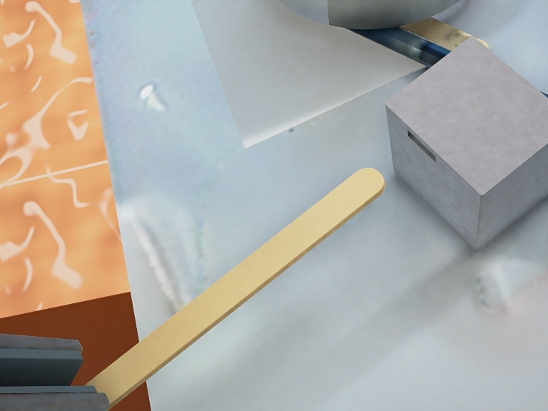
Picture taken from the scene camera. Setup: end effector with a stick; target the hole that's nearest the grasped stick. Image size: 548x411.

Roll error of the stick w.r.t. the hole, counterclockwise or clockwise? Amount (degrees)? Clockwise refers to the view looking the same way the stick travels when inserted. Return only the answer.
Counterclockwise, 14°
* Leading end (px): (380, 174)
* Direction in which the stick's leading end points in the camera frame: [0.79, -0.61, 0.08]
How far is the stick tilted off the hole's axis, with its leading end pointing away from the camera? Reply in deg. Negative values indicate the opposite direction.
-1
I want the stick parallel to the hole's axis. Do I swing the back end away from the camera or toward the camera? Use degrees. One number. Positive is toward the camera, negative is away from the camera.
1
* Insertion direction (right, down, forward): [0.79, -0.61, 0.10]
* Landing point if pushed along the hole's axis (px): (422, 140)
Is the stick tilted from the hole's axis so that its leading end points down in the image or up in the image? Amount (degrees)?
0°
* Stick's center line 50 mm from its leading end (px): (227, 294)
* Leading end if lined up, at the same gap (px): (380, 178)
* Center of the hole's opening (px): (421, 146)
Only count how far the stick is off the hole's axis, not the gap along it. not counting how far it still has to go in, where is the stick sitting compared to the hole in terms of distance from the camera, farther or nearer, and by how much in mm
nearer, 3.3 mm
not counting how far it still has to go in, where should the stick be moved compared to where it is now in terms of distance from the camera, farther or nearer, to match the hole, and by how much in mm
farther, 3.3 mm
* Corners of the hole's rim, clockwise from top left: (407, 129), (435, 156), (435, 162), (408, 135)
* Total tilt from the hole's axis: 1°
